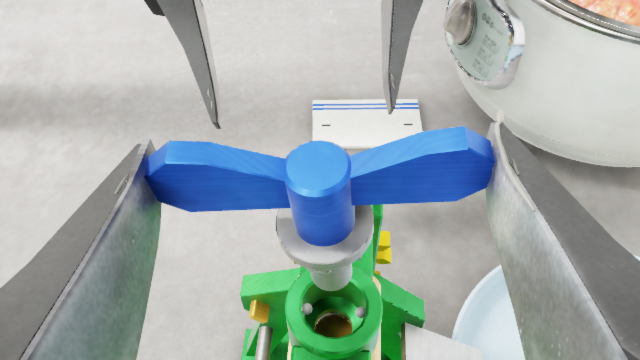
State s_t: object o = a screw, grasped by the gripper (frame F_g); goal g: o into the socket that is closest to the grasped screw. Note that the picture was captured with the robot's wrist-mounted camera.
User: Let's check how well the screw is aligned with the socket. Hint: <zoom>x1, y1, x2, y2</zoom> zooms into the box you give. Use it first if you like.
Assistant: <zoom>210, 140, 430, 360</zoom>
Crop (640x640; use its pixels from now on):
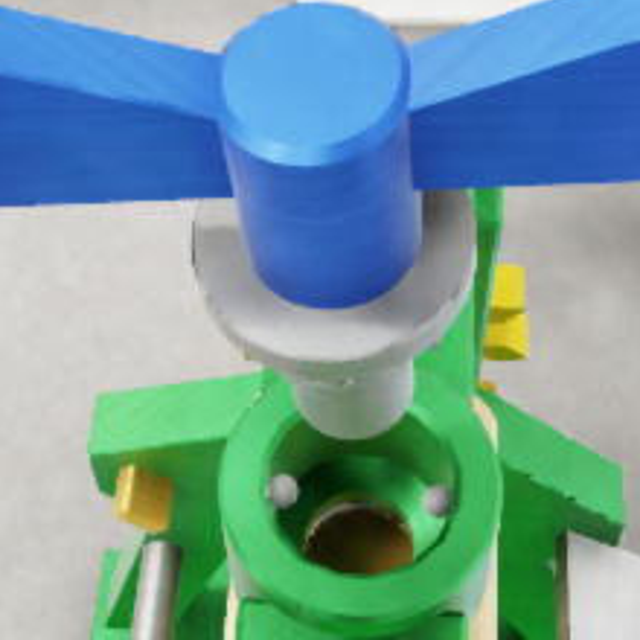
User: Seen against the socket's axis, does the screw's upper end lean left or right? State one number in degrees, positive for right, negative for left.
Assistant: -4
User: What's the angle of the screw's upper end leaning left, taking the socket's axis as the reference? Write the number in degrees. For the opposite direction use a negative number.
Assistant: 4
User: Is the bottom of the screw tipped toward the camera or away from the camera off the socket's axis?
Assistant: away
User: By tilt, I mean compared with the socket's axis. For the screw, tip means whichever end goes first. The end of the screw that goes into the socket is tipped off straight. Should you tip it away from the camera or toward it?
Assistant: toward
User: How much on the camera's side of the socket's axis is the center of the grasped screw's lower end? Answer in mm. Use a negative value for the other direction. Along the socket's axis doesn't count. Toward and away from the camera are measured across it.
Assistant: -3.3
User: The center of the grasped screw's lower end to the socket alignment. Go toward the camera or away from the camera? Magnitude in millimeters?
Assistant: toward, 3.3 mm
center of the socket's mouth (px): (359, 480)
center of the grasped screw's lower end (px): (354, 389)
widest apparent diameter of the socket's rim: 191 px
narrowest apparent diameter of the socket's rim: 177 px
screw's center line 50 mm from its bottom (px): (313, 92)
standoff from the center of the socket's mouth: 14.3 mm
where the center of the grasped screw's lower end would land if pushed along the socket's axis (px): (352, 451)
